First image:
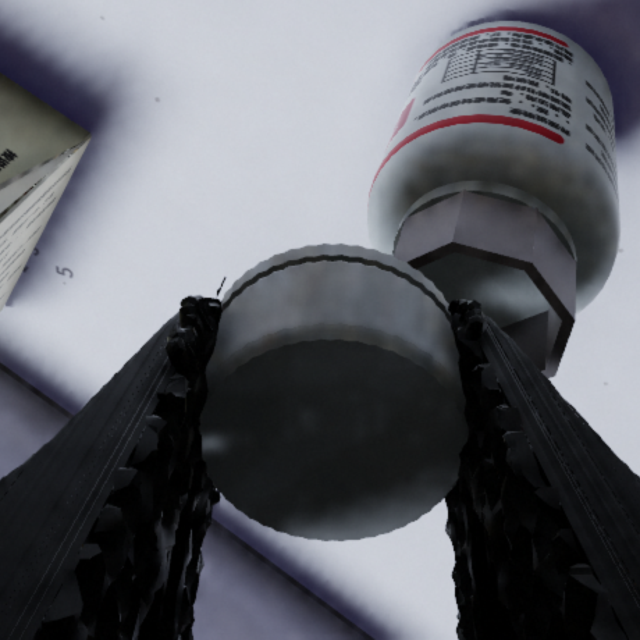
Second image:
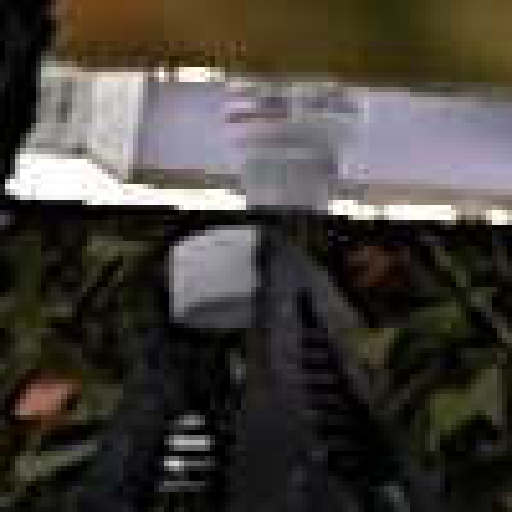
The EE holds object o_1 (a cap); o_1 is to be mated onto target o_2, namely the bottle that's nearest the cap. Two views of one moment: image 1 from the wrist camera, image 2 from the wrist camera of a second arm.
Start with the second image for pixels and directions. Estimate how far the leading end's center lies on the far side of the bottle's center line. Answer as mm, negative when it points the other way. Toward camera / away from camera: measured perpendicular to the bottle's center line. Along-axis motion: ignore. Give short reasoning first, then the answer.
The second image: leading end at (232, 248), bottle at (286, 210)
The first image: leading end at (334, 347), bottle at (472, 323)
Let g be the gap along the axis, d the offset away from the second image's camera, and s the offset to the right in the second image
s ≈ -12.3 mm
In the second image it looks 9.6 mm out along the axis: 0.99 g + 0.11 d = 9.6
In the first image it looks -15.4 mm across the axis (right is positive): -0.57 d + 0.82 s = -15.4
Solving: g = 8.7 mm, d = 9.3 mm
Answer: 9.3
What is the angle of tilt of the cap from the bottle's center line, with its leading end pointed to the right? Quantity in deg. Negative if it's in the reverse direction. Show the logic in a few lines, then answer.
Leading end at (232, 248)
10 mm back along its center line: (233, 289)
If it were straight, that would be at (227, 290)
The difference has a component of 5.7 px to the right
At about 4.02 px/mm, that's 5.7 / 4.02 = 1.4 mm
Its rear end leans asin(1.4 / 10) = 8° that way, so its leading end points to the left
Answer: -8
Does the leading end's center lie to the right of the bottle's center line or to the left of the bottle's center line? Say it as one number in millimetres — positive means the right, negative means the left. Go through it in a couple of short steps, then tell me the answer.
Leading end at (232, 248), bottle at (286, 210)
Gap along the axis ≈ 8.7 mm
Pushed straight on, it lands at (237, 212)
Its miss has a component of 48.5 px to the left
Scale that way ≈ 3.95 px/mm
Offset = 48.5 / 3.95 = 12.3 mm
Answer: -12.3
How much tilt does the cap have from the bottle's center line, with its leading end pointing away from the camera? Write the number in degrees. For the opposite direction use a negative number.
13
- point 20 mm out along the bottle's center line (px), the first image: (449, 454)
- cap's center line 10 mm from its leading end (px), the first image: (332, 408)
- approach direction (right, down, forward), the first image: [0.27, -0.45, 0.85]
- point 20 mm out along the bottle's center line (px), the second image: (276, 296)
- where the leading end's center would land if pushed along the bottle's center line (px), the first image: (351, 299)
